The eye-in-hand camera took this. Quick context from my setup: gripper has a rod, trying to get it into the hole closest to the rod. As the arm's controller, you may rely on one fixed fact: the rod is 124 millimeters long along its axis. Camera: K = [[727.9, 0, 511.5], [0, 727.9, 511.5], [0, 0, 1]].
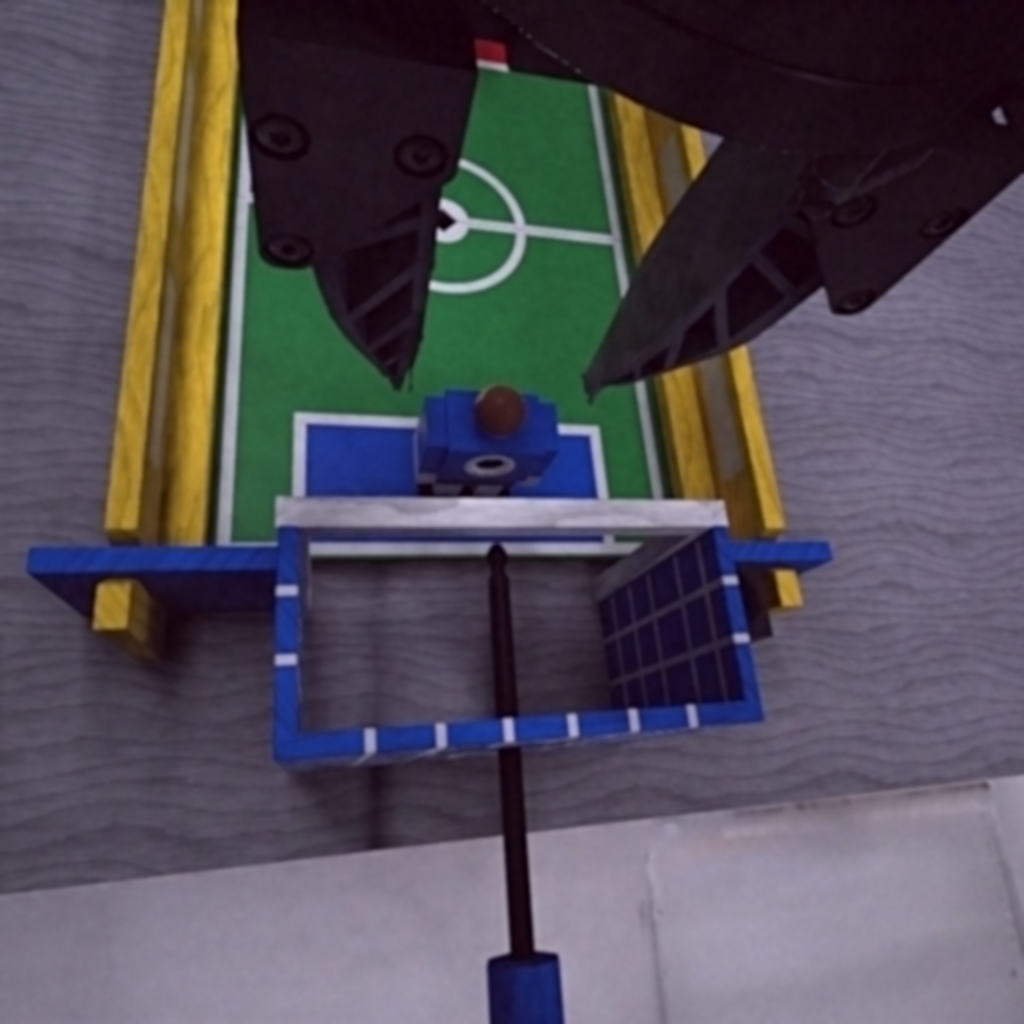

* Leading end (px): (496, 544)
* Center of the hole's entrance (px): (489, 466)
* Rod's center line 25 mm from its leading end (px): (503, 651)
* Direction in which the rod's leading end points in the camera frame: [-0.07, -0.93, 0.35]
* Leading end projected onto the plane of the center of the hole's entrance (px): (490, 468)
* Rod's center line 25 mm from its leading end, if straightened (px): (504, 652)
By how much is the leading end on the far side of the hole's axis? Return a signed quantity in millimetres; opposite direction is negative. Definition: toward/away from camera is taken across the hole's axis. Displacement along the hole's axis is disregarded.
1.5
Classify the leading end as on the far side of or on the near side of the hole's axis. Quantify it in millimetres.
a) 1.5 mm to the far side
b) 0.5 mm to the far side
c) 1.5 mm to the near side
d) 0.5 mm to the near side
a
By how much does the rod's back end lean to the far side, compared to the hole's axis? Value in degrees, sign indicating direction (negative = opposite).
-1
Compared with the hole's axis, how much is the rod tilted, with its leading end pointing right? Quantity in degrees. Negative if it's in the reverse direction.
1
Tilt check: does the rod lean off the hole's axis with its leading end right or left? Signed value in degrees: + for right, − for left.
1
